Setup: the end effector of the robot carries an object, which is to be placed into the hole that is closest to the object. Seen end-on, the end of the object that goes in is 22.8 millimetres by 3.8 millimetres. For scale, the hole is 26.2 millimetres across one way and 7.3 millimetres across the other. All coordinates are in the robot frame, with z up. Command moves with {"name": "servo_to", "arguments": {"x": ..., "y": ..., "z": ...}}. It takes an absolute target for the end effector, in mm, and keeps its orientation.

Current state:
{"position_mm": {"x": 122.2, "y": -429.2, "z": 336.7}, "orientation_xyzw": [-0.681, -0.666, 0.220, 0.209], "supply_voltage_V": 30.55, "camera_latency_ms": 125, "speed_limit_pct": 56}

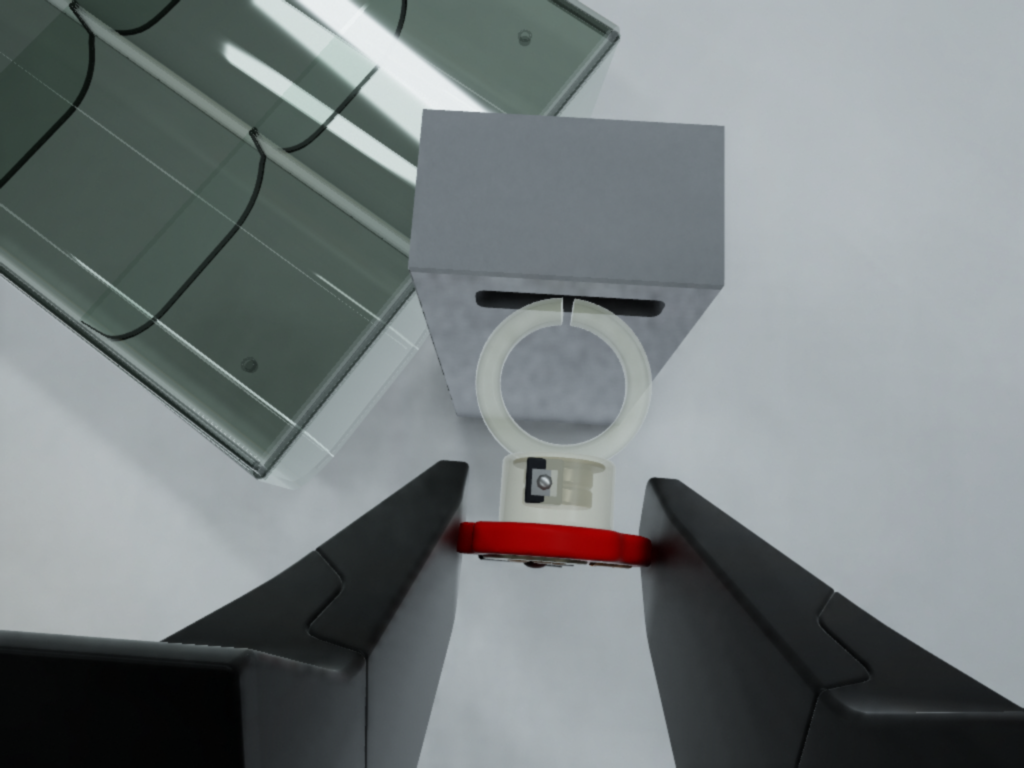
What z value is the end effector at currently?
336.7 mm
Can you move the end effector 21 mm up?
{"name": "servo_to", "arguments": {"x": 122.2, "y": -429.2, "z": 357.7}}
